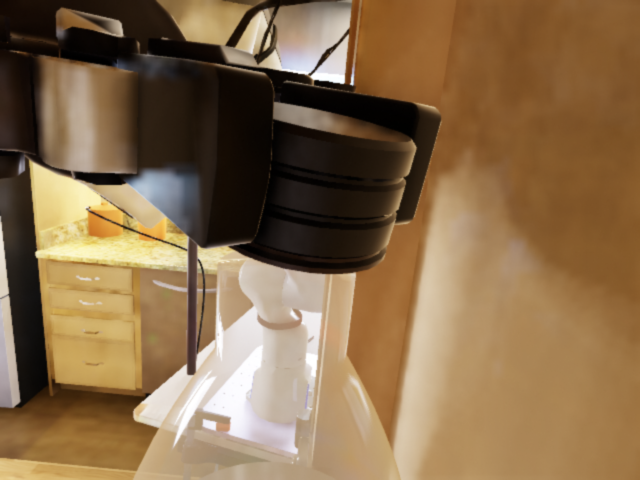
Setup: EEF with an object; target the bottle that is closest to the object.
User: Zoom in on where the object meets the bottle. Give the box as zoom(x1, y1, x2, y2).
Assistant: zoom(160, 70, 460, 370)
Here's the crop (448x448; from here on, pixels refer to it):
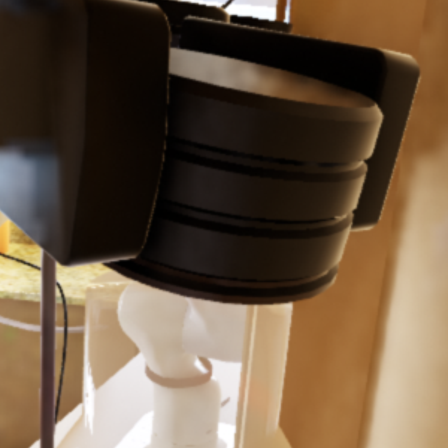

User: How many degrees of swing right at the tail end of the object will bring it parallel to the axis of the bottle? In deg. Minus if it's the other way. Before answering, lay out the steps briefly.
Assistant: Bottom at x=208, y=241
10 mm back along its center line: x=224, y=156
If it were straight, that would be at x=215, y=153
The difference has a component of 9.7 px right
At about 9.24 px/mm, that's 9.7 / 9.24 = 1.0 mm
Its tail end leans asin(1.0 / 10) = 6° that way, so its bottom points left
So: -6

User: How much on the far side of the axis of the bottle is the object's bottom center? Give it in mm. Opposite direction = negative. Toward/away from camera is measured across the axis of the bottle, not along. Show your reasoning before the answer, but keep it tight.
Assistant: Bottom at x=208, y=241, bottle at x=190, y=292
Gap along the axis ≈ 7.4 mm
Pushed straight on, it lands at x=203, y=303
Its miss has a component of 10.5 px toward the camera
Scale that way ≈ 2.7 px/mm
Offset = 10.5 / 2.7 = 3.9 mm
So: -3.9

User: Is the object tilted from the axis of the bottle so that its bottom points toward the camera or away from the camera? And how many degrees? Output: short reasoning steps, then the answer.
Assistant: If it were straight, the object would be seen about 77° from end-on
It's seen about 68° from end-on
Its tail end leans 77 - 68 = 9° toward the camera, so its bottom points away from the camera
So: away, 9°

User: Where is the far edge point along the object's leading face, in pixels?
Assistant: x=211, y=201

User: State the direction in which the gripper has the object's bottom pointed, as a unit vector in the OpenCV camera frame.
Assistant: [-0.20, 0.90, 0.38]

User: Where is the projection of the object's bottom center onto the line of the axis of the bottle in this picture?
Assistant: x=195, y=233
